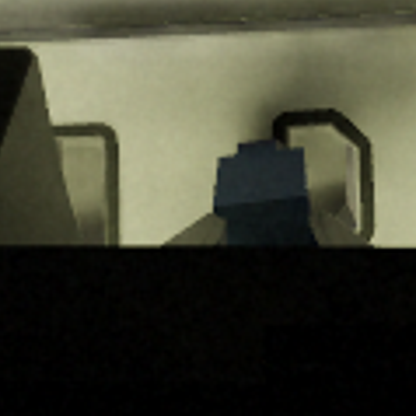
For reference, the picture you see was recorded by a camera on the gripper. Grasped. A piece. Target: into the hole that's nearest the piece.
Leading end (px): (270, 194)
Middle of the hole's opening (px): (323, 190)
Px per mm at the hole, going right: 6.5
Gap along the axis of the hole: 3.3 mm
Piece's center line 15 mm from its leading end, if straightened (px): (277, 229)
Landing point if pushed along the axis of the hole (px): (268, 187)
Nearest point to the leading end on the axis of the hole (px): (326, 197)
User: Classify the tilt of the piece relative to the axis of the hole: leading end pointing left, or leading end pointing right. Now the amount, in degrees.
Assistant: Right, 5 degrees
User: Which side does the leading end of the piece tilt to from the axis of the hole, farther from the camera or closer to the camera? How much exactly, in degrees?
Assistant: Closer, 4 degrees
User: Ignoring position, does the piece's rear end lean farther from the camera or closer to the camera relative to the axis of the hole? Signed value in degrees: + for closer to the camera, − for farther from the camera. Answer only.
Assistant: -4
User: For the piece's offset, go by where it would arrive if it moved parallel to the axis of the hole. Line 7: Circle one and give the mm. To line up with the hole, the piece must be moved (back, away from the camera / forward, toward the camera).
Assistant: Back, away from the camera, 3.0 mm
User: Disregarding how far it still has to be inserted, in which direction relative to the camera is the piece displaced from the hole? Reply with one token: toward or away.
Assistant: toward
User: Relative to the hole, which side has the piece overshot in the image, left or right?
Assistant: Left
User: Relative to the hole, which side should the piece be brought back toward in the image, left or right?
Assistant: Right
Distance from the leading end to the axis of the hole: 8.5 mm
